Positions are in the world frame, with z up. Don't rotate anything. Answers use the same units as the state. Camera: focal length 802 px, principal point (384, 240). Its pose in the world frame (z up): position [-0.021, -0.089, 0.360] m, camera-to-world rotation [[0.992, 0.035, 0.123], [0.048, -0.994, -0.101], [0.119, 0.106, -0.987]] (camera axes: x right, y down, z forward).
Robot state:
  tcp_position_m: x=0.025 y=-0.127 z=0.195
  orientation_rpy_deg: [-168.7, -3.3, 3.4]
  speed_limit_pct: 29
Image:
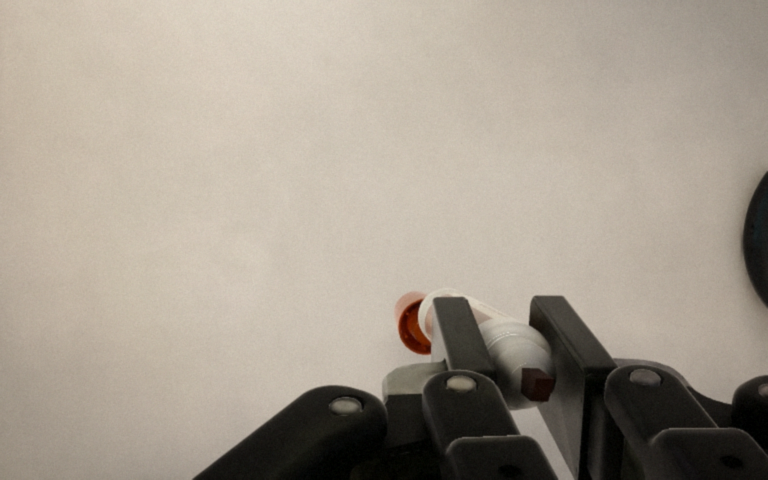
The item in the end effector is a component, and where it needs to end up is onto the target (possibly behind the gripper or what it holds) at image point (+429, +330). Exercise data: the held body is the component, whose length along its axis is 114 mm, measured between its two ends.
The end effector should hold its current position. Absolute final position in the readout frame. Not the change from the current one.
x=0.025 y=-0.127 z=0.195

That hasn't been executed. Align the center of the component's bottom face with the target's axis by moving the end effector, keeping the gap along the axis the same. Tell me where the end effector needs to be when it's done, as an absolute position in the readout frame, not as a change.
x=0.021 y=-0.132 z=0.195
